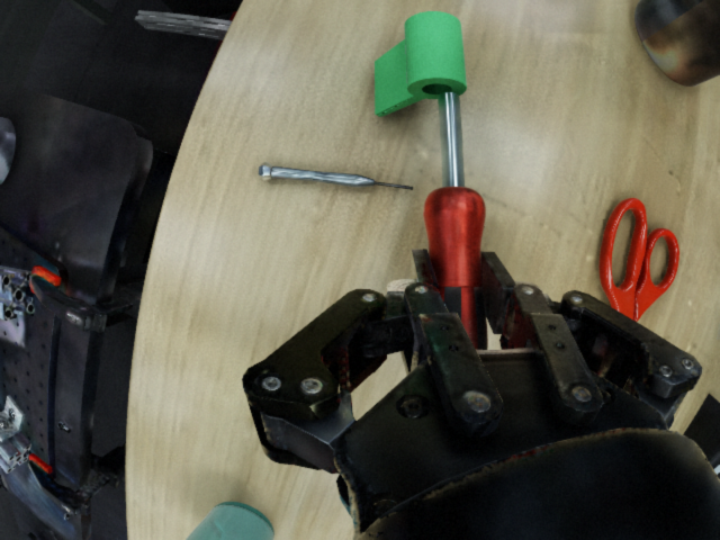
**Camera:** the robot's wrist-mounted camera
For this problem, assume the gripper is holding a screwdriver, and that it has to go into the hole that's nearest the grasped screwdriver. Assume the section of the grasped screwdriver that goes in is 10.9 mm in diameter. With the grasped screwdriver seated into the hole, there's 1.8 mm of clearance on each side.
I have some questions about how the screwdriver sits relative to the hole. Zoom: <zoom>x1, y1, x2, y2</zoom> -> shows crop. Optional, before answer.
<zoom>380, 40, 500, 160</zoom>
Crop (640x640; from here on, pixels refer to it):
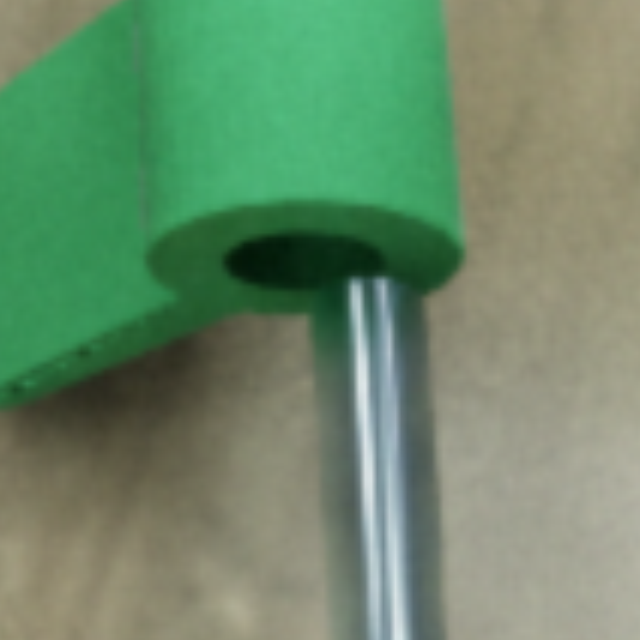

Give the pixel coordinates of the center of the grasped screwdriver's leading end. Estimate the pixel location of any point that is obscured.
[366, 301]

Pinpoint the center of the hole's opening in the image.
[304, 262]

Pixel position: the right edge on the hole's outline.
[385, 261]

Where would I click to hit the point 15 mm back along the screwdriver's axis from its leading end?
[377, 446]

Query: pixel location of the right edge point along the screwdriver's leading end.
[424, 300]

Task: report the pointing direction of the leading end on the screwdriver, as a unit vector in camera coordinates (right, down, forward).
[0.00, -1.00, 0.02]

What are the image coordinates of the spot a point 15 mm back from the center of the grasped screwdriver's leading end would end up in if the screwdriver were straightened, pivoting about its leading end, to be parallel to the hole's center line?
[374, 453]

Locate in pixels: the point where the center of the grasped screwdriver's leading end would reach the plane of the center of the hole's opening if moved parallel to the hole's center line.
[365, 286]

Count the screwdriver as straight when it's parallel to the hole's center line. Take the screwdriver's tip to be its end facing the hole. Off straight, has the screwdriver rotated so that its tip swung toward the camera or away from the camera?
Away from the camera

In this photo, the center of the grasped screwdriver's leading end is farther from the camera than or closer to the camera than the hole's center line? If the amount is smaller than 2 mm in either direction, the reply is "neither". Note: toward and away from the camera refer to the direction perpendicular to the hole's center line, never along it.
Farther

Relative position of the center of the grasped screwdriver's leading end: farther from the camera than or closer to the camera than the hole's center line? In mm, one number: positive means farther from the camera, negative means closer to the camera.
6.3

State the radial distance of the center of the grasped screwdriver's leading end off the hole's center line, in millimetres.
8.4
